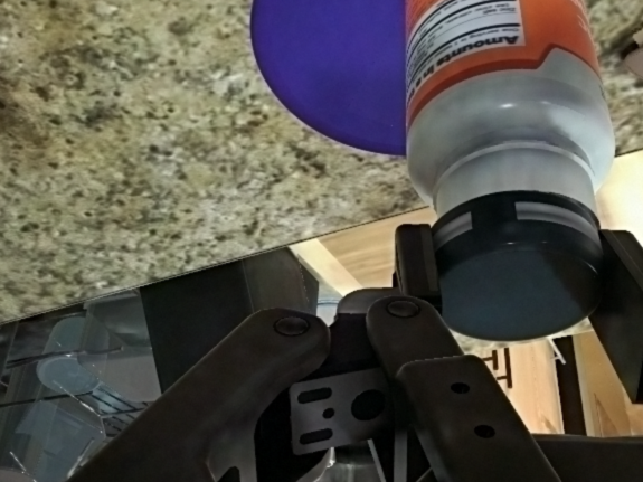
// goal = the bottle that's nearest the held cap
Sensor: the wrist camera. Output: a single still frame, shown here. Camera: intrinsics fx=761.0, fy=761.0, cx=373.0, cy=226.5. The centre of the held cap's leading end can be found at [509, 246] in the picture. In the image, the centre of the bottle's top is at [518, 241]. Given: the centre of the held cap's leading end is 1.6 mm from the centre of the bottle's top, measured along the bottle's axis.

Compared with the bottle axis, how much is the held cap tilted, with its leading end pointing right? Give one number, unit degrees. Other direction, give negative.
-1

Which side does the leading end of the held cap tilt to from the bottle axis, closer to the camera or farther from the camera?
Farther
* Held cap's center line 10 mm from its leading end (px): [513, 283]
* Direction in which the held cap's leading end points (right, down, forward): [0.01, -0.78, 0.63]
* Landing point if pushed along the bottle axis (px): [508, 240]
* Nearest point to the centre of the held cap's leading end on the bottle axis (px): [519, 246]
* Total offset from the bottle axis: 2.2 mm
